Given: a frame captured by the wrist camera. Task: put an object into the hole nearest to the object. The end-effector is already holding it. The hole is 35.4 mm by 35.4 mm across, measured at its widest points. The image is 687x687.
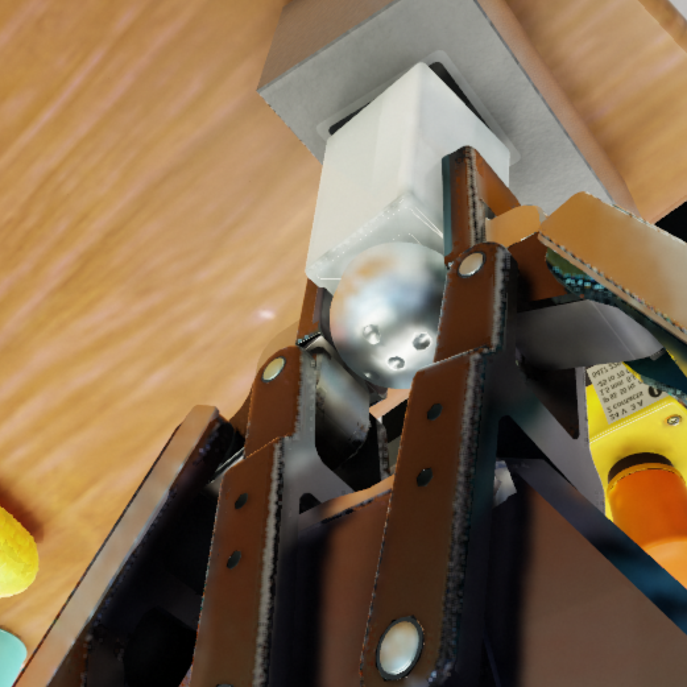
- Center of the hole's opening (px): x=419, y=143
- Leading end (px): x=417, y=145
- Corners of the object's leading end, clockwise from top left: x=325, y=139, x=422, y=58, x=512, y=151, x=414, y=224
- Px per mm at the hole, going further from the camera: 3.2
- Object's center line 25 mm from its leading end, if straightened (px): x=421, y=202
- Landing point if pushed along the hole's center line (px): x=417, y=141
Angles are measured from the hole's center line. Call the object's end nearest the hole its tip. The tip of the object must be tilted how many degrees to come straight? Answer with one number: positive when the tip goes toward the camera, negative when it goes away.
+5°
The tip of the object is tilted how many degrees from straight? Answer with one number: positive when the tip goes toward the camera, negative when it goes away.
-5°
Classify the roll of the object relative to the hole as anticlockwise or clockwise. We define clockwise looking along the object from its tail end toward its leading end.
Anticlockwise
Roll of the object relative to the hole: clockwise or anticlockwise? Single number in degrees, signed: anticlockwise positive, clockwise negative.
9
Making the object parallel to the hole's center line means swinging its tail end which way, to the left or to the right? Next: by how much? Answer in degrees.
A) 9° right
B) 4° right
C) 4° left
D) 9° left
B
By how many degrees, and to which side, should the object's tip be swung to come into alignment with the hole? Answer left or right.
4 degrees, left
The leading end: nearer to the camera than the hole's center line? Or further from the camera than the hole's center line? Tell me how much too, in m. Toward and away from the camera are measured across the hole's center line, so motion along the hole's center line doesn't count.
Nearer, 0.001 m
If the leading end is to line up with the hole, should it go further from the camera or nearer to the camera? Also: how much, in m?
Further, 0.001 m
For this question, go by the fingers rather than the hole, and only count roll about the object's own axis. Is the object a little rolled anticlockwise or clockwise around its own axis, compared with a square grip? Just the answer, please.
Anticlockwise
